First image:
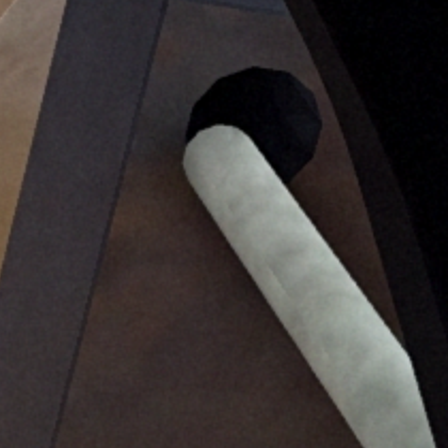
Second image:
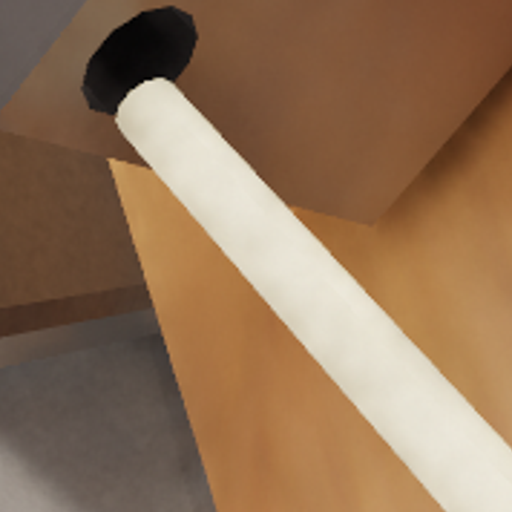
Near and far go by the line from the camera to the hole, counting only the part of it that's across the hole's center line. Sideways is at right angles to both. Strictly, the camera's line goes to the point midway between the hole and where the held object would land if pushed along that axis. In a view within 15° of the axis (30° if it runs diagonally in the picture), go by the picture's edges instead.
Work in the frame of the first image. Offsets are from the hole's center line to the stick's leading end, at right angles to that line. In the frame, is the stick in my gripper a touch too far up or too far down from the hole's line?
down
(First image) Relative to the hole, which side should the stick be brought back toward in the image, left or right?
Right
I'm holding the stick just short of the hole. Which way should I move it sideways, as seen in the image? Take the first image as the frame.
Right.
